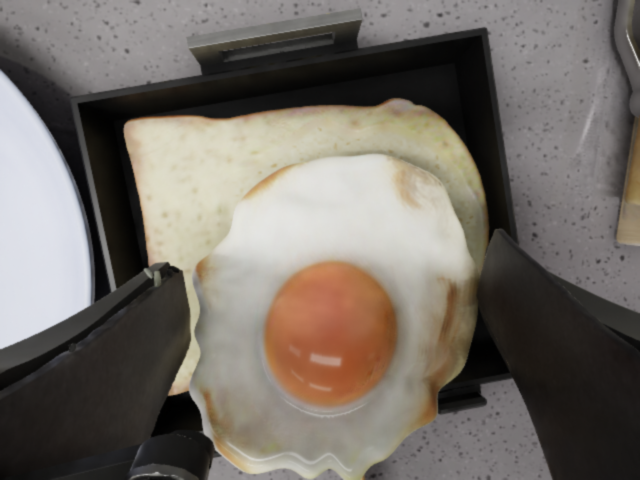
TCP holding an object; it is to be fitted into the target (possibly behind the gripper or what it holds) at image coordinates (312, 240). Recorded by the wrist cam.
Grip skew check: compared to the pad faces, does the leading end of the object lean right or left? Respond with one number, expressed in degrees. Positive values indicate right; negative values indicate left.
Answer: 5
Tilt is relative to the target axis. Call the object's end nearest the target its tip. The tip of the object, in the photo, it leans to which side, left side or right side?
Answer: right
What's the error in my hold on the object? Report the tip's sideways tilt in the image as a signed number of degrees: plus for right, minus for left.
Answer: 8°
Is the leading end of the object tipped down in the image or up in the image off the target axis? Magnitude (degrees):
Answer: Down, 18°
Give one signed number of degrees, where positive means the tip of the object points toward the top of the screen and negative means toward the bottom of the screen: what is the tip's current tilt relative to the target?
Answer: -18
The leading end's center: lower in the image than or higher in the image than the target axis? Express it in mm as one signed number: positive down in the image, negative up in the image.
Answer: 18.1
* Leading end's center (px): (334, 303)
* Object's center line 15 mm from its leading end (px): (330, 297)
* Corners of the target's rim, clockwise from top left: (76, 102), (482, 33), (532, 369), (147, 442)
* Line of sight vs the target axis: 3°
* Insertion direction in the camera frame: [-0.03, -0.06, 1.00]
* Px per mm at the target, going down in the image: 2.6
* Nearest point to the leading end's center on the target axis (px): (313, 246)
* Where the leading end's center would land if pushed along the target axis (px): (329, 288)
